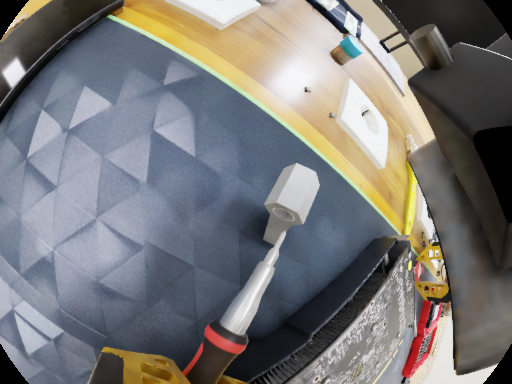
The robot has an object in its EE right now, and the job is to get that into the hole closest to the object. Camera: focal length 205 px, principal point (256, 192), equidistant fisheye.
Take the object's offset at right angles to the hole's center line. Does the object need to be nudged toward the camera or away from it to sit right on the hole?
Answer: Toward it

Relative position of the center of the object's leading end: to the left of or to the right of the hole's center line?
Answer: right

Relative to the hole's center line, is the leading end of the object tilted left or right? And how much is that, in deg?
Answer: right, 1°

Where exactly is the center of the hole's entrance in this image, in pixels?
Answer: (283, 214)

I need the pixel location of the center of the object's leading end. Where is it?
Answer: (285, 230)

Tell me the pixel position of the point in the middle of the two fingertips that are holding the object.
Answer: (185, 374)

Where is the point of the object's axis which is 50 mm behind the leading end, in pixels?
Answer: (220, 345)

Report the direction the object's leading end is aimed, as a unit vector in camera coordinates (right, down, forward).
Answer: [0.47, -0.78, 0.41]

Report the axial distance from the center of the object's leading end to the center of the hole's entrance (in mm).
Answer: 3.5 mm

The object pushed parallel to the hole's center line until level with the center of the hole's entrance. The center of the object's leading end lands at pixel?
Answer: (289, 222)

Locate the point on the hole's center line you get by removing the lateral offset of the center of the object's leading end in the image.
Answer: (279, 222)
